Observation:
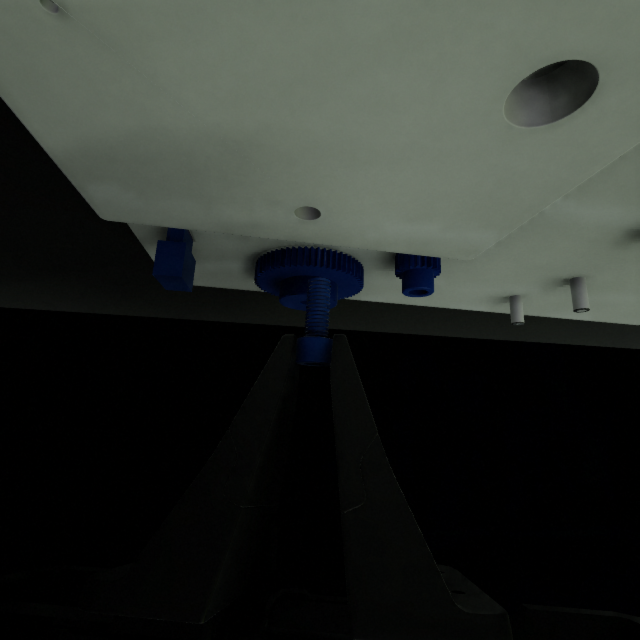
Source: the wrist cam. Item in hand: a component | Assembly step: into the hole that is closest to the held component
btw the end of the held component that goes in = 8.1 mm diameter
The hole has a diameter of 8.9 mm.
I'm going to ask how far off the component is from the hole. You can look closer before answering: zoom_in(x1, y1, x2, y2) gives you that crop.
zoom_in(210, 170, 410, 370)
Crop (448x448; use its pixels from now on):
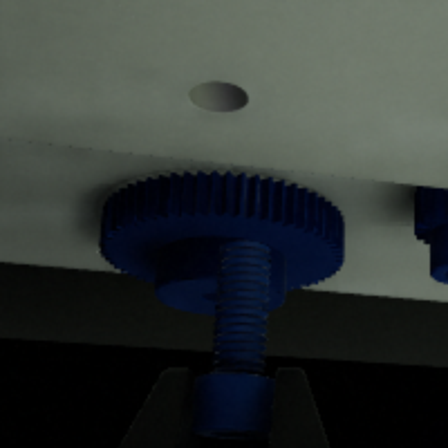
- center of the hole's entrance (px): (218, 98)
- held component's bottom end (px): (245, 249)
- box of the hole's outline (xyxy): [189, 82, 247, 113]
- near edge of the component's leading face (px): (246, 240)
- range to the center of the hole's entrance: 13.2 cm
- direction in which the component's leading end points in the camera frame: [0.05, -0.97, 0.23]
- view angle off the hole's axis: 60 degrees
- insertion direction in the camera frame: [0.04, -0.97, 0.24]
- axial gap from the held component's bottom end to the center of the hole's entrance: 22.9 mm
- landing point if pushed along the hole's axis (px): (251, 114)

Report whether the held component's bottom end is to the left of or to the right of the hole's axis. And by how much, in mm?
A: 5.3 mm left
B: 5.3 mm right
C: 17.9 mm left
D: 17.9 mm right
B

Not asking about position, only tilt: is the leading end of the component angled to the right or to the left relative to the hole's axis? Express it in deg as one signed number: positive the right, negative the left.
1

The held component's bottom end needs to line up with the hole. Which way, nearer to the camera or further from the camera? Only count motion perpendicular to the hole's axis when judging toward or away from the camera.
nearer

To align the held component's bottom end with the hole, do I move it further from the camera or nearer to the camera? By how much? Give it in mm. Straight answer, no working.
4.3 mm nearer
